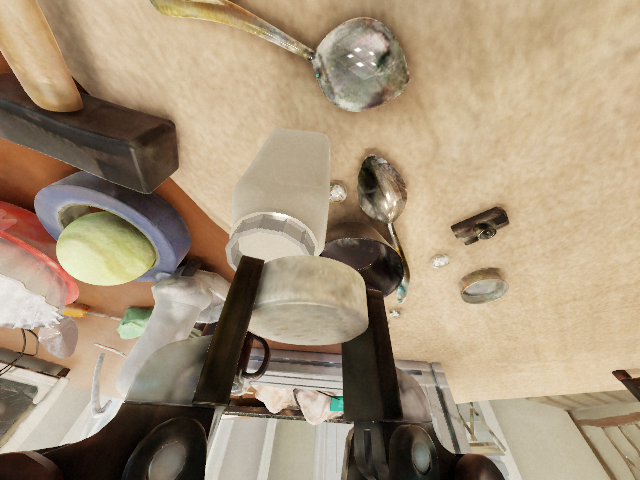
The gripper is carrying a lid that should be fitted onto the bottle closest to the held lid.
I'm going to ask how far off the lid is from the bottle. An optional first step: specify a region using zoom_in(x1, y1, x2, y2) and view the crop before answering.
zoom_in(140, 150, 440, 450)
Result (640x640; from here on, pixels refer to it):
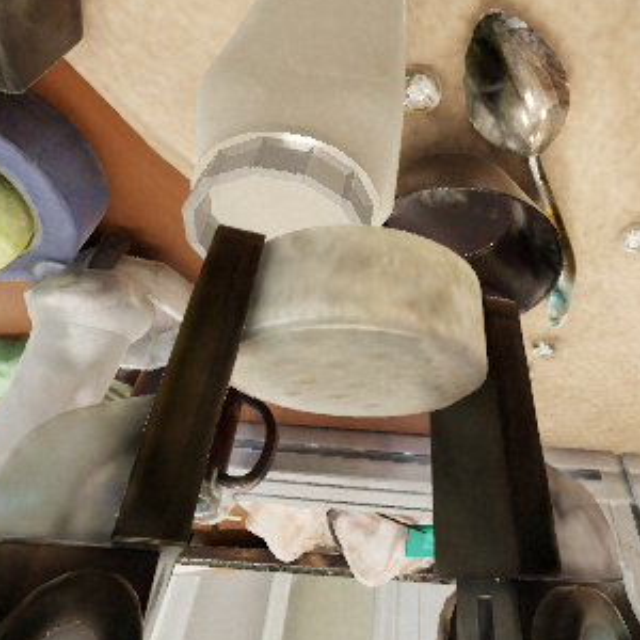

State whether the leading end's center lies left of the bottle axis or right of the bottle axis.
Right

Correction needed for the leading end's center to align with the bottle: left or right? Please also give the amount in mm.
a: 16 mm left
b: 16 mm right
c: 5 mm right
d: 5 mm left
a

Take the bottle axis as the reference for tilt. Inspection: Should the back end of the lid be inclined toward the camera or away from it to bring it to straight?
The back end should be inclined 9° toward the camera.

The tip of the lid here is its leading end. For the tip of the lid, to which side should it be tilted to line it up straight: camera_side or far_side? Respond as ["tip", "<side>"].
["tip", "far_side"]

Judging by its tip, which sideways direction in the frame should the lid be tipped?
Right

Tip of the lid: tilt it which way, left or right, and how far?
3° to the right
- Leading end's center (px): (359, 288)
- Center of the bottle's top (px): (276, 240)
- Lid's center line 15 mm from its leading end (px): (352, 377)
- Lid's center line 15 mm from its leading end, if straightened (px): (349, 370)
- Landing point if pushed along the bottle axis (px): (364, 247)
